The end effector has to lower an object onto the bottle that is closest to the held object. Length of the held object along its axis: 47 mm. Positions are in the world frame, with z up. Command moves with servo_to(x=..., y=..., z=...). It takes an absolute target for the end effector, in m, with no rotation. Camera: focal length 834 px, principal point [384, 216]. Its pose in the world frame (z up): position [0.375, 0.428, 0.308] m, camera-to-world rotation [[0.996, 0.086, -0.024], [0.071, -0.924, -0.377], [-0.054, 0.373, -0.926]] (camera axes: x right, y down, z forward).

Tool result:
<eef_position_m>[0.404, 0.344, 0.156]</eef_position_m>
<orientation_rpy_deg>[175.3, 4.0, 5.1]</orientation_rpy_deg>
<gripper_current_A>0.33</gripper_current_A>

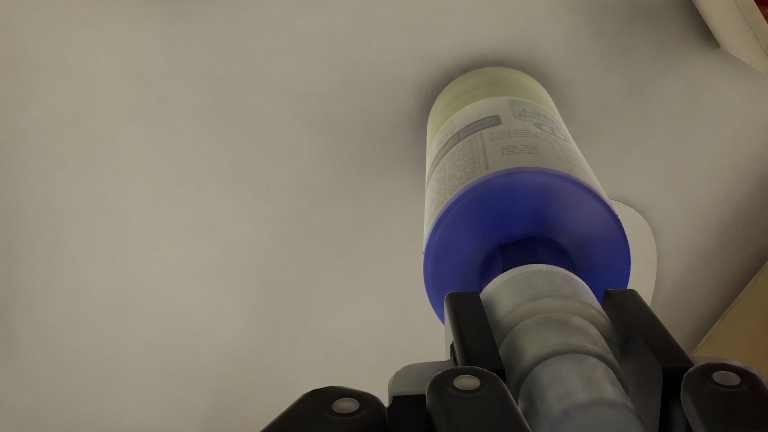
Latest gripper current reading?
0.33 A
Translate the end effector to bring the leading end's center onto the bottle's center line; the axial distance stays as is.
servo_to(x=0.406, y=0.342, z=0.156)
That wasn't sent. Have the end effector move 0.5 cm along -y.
servo_to(x=0.404, y=0.339, z=0.156)
